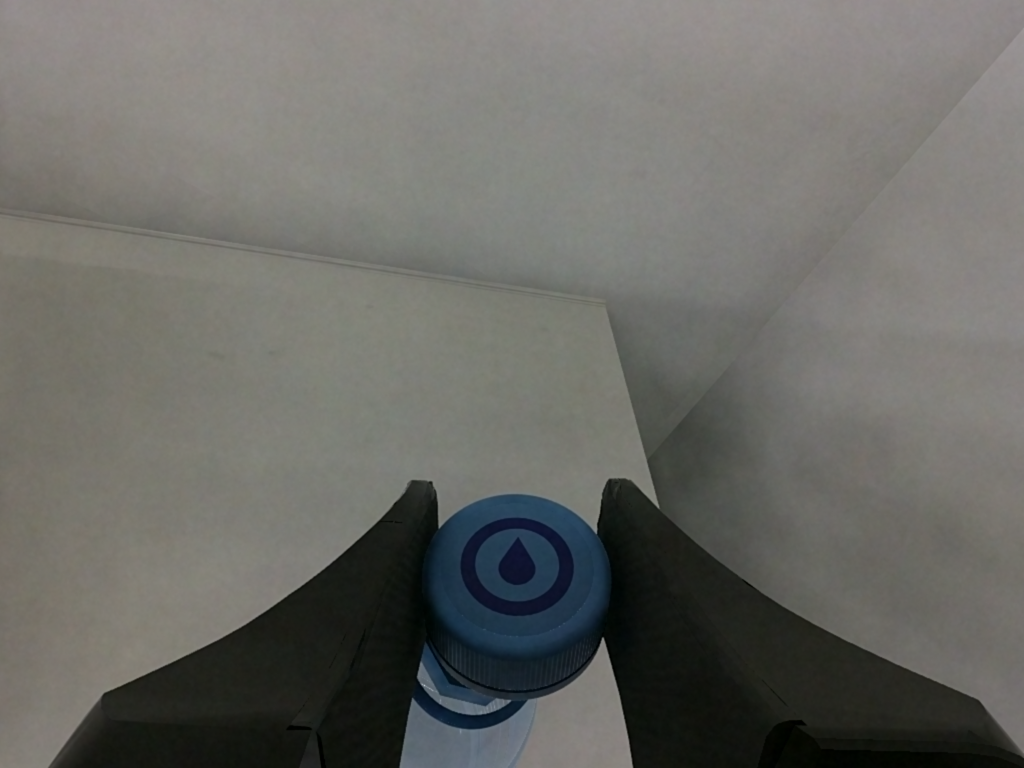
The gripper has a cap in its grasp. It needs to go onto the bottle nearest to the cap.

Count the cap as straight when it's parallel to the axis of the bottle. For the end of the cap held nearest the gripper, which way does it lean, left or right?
left
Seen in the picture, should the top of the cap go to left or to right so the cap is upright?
right
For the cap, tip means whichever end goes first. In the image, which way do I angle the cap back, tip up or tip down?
Tip up
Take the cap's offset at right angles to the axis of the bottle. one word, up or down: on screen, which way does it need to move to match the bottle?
up
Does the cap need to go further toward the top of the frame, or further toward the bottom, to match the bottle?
Further toward the top
